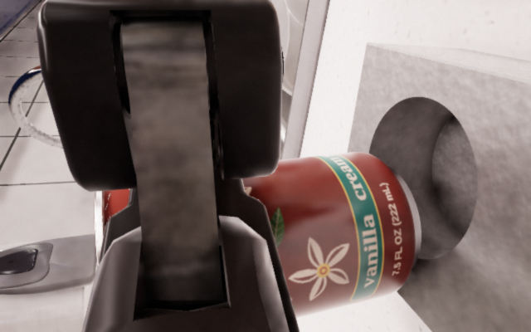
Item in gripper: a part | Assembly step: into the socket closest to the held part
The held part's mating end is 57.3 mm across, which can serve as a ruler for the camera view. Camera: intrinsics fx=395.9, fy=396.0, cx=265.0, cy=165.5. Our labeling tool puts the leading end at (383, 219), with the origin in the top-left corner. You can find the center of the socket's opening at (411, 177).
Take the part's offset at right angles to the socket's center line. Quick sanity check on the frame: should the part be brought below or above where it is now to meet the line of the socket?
Above
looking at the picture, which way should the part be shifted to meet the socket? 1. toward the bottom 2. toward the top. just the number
2
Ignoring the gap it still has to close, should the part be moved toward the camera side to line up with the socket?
Yes
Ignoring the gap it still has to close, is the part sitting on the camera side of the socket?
No
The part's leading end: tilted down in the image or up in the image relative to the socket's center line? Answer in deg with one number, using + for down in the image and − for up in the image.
-4
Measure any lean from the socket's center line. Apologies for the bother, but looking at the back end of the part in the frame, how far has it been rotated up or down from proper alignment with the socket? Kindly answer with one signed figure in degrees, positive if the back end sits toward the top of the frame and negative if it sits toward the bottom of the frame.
-4°
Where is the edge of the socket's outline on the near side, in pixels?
(476, 167)
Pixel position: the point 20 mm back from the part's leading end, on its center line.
(339, 226)
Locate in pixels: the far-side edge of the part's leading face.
(353, 219)
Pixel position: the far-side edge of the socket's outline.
(368, 184)
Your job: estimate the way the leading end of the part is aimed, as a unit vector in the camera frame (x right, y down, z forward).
[0.94, -0.10, 0.31]
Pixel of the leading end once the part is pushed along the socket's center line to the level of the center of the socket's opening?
(386, 219)
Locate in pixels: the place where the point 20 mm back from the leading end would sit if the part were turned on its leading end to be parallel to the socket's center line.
(339, 223)
